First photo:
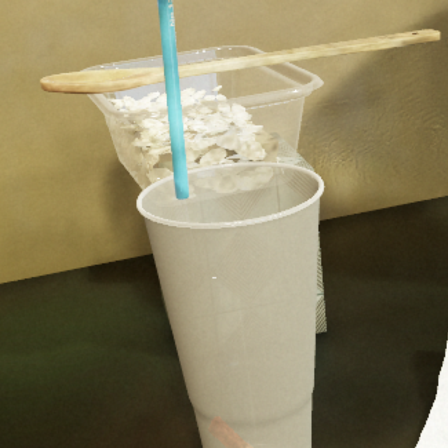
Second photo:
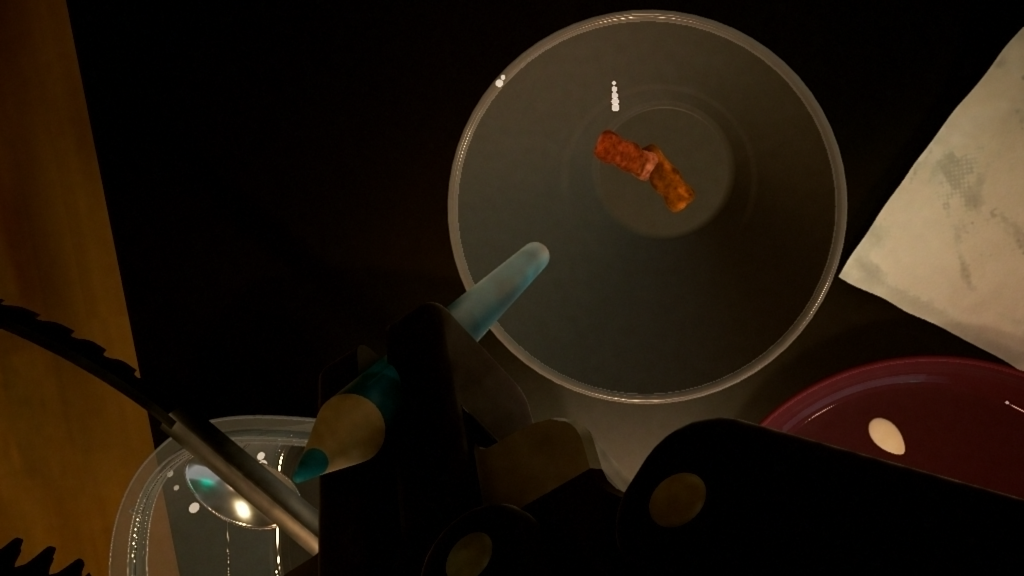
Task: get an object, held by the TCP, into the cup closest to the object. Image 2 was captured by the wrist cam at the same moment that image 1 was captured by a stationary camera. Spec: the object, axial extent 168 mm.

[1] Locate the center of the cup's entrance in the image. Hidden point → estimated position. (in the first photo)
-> (229, 190)
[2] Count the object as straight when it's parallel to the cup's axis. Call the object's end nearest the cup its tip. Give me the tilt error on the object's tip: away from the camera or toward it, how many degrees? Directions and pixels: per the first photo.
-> Toward the camera, 2°
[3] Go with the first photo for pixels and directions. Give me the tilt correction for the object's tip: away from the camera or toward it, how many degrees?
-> Away from the camera, 2°
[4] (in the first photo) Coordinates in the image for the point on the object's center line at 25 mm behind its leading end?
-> (178, 150)
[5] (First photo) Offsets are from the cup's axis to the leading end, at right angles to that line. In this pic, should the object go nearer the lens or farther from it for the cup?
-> Farther
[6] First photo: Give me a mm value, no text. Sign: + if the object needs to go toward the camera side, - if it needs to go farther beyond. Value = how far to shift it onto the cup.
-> -13
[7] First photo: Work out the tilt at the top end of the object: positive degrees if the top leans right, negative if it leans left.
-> +2°
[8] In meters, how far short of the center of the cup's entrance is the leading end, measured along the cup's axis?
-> 0.003 m
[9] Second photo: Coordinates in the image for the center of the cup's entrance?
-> (640, 213)
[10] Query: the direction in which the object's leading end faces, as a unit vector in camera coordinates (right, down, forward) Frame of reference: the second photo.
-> [0.15, -0.15, 0.98]
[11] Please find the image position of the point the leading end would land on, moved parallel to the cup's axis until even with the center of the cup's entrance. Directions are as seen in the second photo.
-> (537, 254)
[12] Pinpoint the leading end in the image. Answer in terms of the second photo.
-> (535, 255)
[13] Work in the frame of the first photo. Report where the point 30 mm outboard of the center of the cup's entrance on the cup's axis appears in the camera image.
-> (223, 135)
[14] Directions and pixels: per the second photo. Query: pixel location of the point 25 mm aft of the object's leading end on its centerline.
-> (522, 268)
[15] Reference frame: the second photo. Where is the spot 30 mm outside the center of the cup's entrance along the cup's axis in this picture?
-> (632, 228)
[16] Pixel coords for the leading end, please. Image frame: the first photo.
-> (182, 198)
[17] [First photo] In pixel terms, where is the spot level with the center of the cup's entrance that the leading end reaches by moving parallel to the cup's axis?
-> (183, 203)
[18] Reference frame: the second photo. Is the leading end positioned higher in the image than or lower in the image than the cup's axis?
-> lower
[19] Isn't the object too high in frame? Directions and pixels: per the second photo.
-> No
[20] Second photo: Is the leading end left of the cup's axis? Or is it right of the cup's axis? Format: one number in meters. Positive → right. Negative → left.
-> -0.026
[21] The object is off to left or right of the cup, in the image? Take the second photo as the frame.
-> Left
